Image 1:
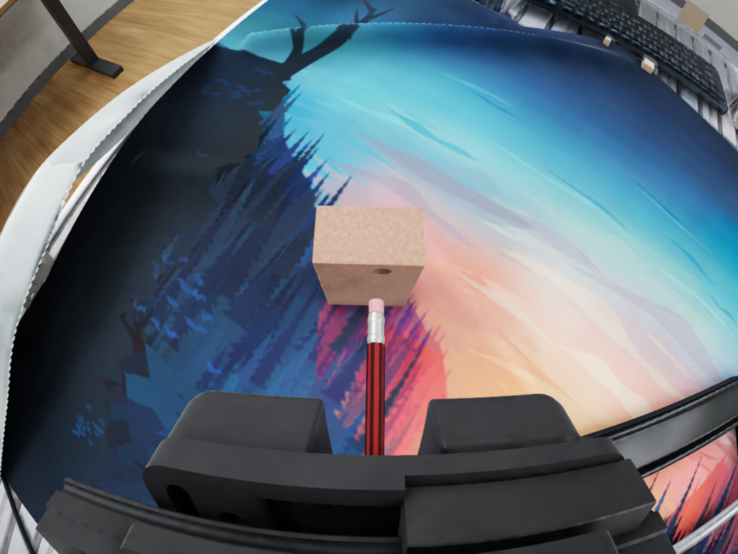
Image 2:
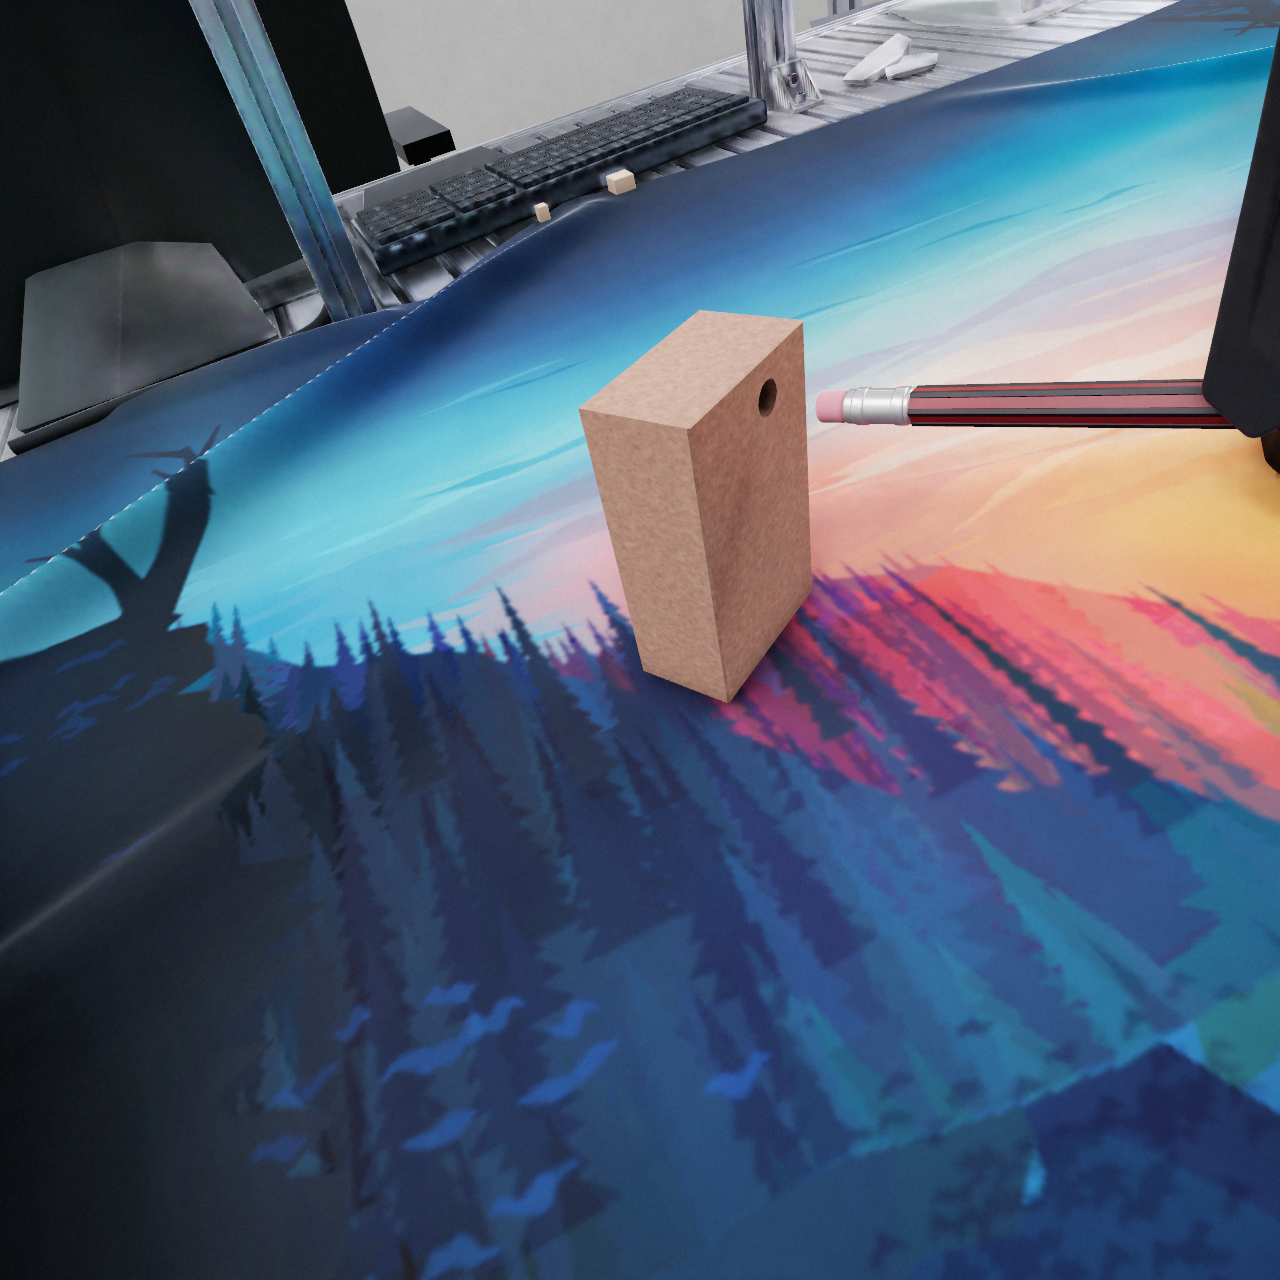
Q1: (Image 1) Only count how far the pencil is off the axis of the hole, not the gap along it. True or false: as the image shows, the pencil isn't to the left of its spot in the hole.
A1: False
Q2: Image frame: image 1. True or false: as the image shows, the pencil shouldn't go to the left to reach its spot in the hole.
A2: True
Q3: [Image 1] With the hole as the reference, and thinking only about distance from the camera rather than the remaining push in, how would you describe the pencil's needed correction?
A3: Further from the camera
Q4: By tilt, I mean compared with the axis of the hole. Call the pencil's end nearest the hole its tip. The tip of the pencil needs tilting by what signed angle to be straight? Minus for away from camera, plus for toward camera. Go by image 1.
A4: +9°
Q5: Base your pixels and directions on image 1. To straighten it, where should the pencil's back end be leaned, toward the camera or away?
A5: It should be leaned away from the camera.
